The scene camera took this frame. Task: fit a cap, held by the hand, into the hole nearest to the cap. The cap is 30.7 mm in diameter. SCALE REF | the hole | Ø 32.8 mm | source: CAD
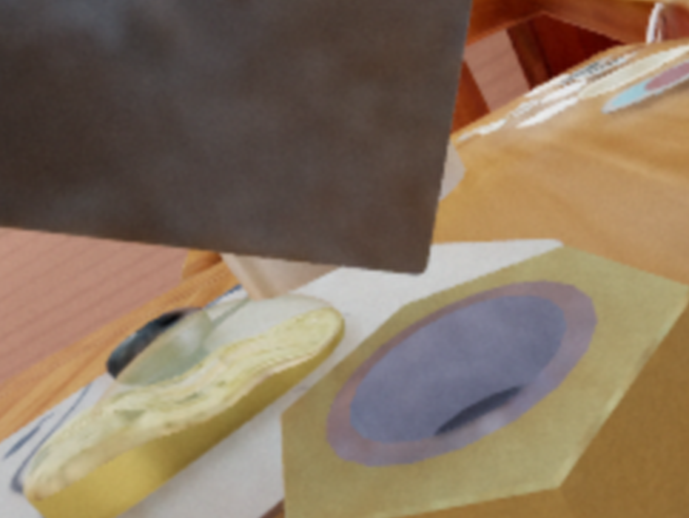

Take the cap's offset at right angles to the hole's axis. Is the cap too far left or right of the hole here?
left
